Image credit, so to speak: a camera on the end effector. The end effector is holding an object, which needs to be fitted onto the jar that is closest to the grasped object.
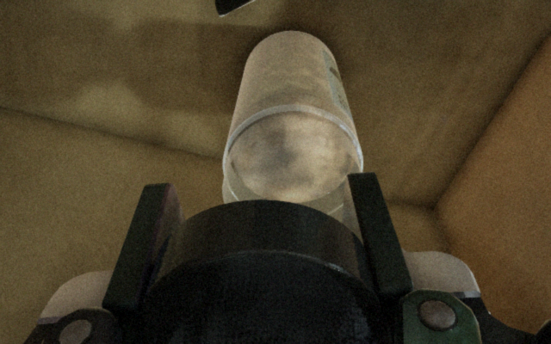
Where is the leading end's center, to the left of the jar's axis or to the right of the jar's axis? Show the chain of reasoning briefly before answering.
Leading end at [263, 279], jar at [293, 195]
Gap along the axis ≈ 31.4 mm
Pushed straight on, it lands at [267, 188]
Its miss has a component of 25.3 px to the left
Scale that way ≈ 3.64 px/mm
Offset = 25.3 / 3.64 = 7.0 mm
Final answer: left
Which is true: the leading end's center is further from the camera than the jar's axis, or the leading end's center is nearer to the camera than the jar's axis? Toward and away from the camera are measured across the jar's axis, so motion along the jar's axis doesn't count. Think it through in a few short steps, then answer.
Leading end at [263, 279], jar at [293, 195]
Gap along the axis ≈ 31.4 mm
Pushed straight on, it lands at [267, 188]
Its miss has a component of 6.7 px nearer to the camera
Scale that way ≈ 2.88 px/mm
Offset = 6.7 / 2.88 = 2.3 mm
Final answer: nearer
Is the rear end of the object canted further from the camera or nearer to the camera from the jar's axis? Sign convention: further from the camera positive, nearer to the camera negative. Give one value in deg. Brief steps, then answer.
If it were straight, the object would be seen about 50° from end-on
It's seen about 51° from end-on
Its rear end leans 51 - 50 = 1° further from the camera, so its leading end points nearer to the camera
Final answer: +1
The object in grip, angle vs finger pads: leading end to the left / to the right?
right
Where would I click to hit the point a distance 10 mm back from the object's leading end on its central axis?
[262, 322]
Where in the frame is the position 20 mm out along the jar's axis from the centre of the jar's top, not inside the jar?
[295, 248]
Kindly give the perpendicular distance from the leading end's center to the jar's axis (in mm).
7.3 mm
